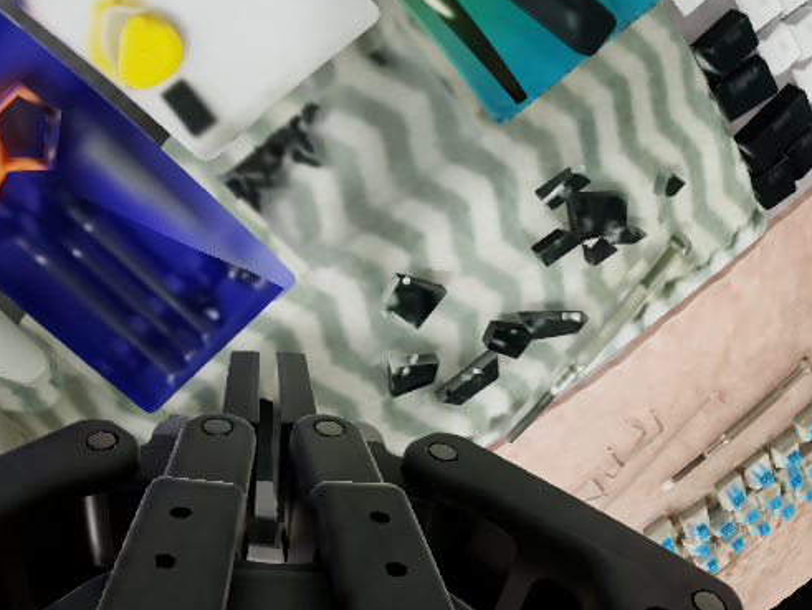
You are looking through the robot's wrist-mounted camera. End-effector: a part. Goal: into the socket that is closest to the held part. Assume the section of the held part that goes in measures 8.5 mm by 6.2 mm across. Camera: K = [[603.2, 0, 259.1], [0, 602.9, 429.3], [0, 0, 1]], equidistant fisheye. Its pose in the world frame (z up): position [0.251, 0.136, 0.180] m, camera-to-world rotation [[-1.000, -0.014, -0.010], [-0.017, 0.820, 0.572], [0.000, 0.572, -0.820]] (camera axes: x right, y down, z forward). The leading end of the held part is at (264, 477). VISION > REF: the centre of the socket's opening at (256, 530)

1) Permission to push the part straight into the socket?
No. Twist the part 26 degrees counterclockwise, as seen from its tail end. Then push it straight in.
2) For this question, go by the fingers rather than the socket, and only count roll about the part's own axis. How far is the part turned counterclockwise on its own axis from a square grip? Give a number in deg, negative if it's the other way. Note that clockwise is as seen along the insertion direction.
-28
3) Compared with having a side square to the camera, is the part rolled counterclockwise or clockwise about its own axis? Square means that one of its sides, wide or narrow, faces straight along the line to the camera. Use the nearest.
Clockwise
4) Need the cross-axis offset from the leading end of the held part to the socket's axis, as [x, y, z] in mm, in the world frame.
[0.3, 0.0, -0.1]
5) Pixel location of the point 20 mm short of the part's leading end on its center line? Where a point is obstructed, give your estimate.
(273, 411)
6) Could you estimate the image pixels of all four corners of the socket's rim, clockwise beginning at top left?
(235, 515), (279, 519), (278, 545), (232, 541)
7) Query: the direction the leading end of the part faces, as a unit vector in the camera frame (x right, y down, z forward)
[-0.09, 0.82, 0.56]
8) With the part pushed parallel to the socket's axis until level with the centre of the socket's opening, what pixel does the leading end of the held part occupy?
(257, 530)
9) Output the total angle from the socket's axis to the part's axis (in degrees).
1 degree
